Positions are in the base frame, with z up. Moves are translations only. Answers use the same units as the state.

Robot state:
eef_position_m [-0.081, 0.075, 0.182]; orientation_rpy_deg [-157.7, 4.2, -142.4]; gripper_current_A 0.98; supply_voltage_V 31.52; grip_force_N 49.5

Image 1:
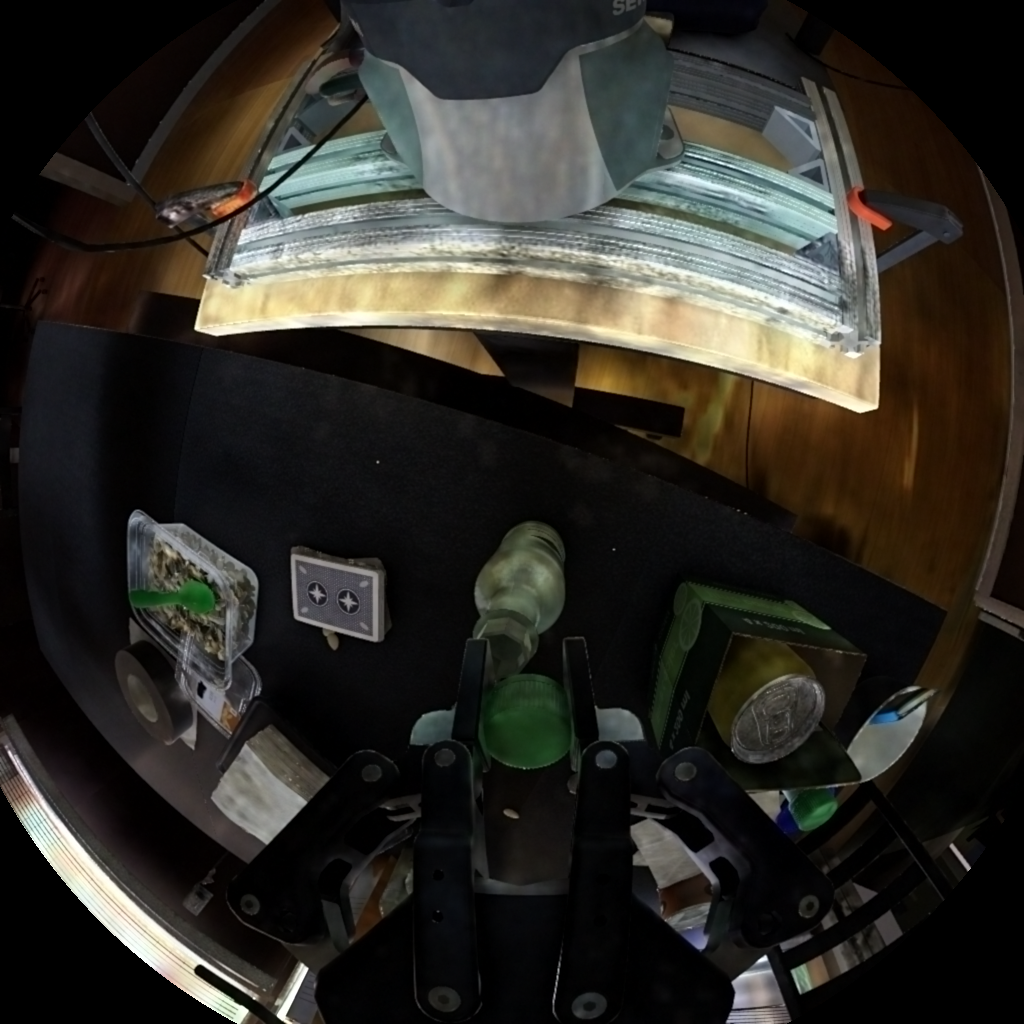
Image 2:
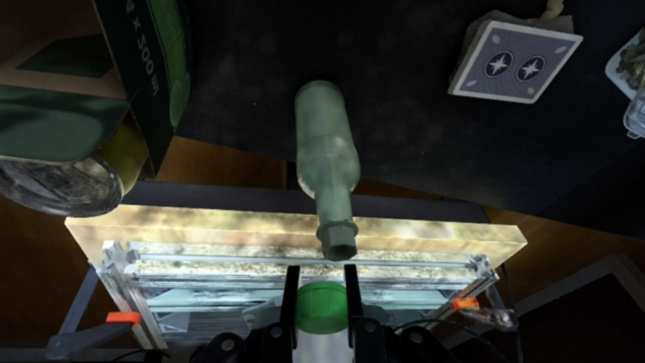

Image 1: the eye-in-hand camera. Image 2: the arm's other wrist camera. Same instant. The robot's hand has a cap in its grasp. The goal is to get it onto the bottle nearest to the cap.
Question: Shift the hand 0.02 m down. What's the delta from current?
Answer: [0.000, 0.000, -0.020]
